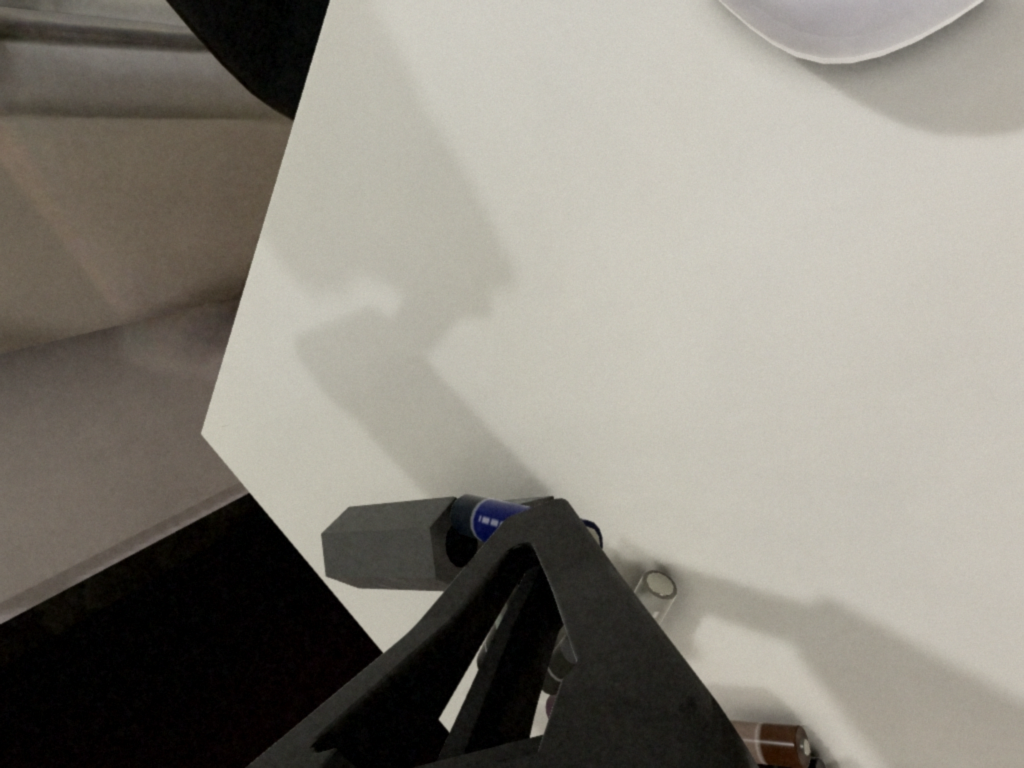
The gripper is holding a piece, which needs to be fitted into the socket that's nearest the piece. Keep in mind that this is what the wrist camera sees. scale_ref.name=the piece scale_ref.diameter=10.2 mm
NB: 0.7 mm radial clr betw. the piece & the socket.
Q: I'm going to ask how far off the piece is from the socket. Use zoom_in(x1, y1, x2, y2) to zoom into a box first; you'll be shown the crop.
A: zoom_in(410, 420, 580, 590)
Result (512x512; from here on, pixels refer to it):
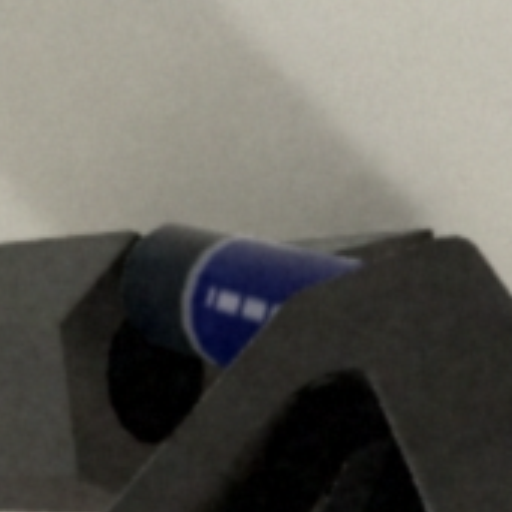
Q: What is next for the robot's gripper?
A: Tilt the piece's tail end 11 degrees toward the top of the picture and 14 degrees to the far side, pivoting on its leading end. Shift the piece 7.5 mm toward the bottom of the picture and 1.7 mm to the far side. Then slide it straight in.
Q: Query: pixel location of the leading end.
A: [166, 280]
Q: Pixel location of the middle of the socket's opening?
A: [156, 373]
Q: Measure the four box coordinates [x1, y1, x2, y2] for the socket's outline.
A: [106, 302, 203, 445]
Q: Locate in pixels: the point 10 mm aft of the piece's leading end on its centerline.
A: [232, 299]
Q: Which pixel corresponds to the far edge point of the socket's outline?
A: [203, 369]
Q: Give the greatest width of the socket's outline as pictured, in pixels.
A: 143 px
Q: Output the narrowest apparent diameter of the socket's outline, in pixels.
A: 97 px
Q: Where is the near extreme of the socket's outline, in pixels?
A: [106, 376]
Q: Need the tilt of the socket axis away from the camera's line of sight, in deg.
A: 46 degrees
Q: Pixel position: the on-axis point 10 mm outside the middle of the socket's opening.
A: [244, 370]
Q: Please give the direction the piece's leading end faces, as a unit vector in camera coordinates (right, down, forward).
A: [-0.59, 0.02, 0.81]
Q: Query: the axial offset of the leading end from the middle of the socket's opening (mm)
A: 3.2 mm
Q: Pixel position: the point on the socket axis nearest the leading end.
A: [183, 372]
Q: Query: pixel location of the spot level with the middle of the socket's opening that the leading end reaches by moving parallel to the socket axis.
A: [139, 282]
